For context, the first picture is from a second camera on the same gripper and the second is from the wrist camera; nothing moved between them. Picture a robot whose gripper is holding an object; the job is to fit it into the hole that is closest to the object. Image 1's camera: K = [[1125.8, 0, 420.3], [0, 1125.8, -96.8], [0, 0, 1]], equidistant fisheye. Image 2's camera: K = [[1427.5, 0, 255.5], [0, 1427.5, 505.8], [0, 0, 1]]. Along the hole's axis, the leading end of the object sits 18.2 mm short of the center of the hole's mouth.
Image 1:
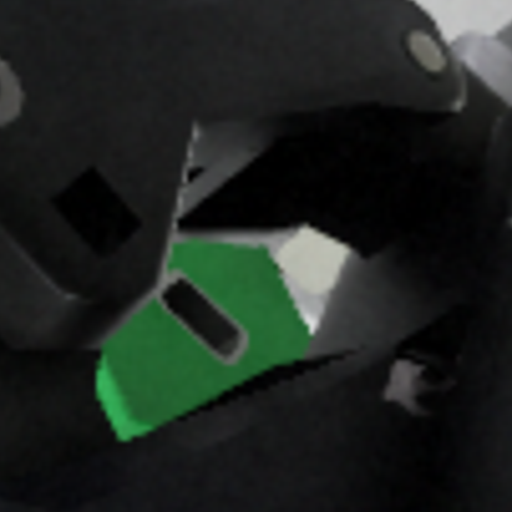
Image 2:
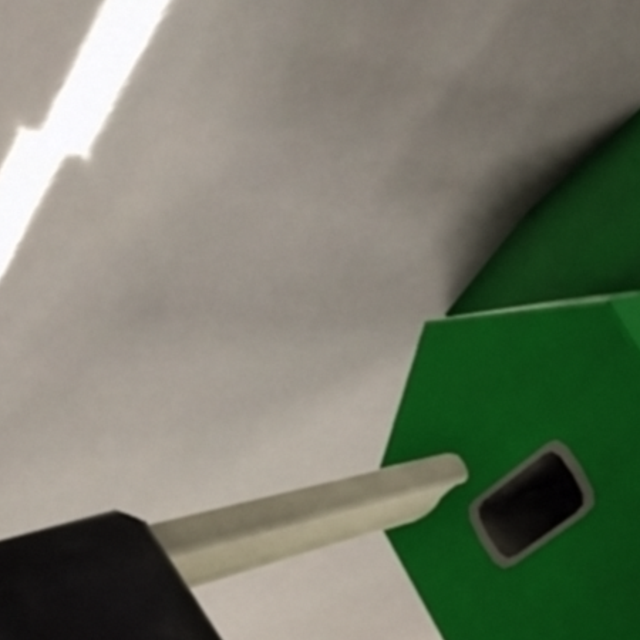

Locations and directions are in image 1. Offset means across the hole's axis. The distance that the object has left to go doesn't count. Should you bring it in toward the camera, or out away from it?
In toward the camera
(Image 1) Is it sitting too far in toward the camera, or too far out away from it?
Too far out away from it
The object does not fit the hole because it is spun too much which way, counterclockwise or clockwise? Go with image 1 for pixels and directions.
counterclockwise
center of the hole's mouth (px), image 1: x=202, y=317
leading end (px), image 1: x=294, y=275
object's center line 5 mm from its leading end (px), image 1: x=313, y=261
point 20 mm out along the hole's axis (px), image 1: x=270, y=263
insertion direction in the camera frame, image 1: [-0.67, 0.65, 0.37]
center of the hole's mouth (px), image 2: x=529, y=506
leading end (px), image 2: x=444, y=483
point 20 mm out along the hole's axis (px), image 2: x=425, y=537
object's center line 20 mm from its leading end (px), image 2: x=326, y=516
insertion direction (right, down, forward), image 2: [0.73, -0.19, 0.66]
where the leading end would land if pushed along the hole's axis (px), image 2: x=538, y=458
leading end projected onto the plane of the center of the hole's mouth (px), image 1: x=232, y=322
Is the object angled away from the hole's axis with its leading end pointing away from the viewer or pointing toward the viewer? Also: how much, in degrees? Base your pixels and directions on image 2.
1.3 degrees away
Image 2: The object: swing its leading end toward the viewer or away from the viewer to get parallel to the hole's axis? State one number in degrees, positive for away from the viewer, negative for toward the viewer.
-1.3
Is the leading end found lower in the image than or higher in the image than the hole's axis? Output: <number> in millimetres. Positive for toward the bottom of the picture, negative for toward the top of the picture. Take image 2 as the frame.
-5.4
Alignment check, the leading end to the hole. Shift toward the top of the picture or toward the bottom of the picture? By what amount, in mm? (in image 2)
5.4 mm down
